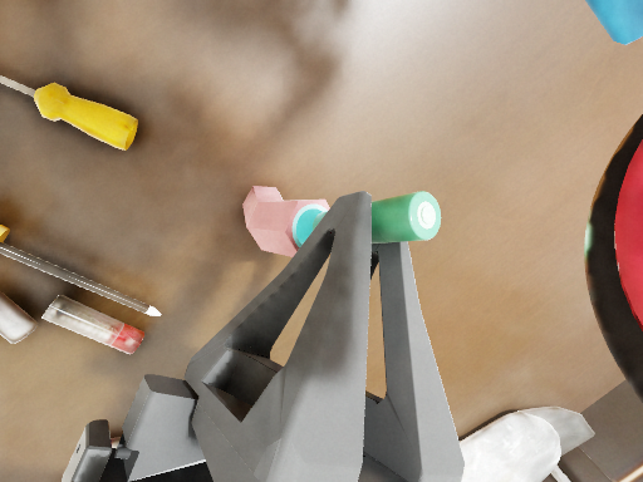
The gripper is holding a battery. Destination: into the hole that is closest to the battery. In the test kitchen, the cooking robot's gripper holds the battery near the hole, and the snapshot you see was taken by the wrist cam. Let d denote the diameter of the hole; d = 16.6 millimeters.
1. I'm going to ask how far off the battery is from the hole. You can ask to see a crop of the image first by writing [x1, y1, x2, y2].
[270, 150, 440, 320]
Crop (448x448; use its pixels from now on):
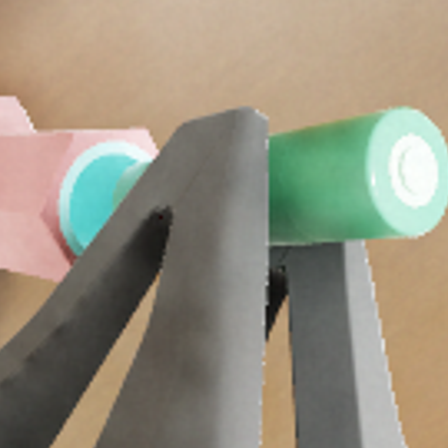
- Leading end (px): (148, 207)
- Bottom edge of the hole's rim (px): (110, 260)
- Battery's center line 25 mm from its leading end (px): (259, 192)
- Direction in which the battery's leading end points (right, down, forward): [-0.57, 0.05, 0.82]

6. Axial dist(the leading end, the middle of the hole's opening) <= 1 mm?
No
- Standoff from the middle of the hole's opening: 5 mm
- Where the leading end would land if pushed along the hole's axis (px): (129, 206)
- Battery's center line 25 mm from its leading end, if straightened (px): (260, 218)

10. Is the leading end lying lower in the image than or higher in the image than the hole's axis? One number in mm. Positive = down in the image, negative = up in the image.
0

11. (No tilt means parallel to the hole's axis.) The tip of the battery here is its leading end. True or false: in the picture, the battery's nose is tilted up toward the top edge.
False

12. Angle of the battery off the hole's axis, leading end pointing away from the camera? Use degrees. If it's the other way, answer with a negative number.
+1

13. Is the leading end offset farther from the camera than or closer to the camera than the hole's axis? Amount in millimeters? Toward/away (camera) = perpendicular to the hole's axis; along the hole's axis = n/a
3 mm farther
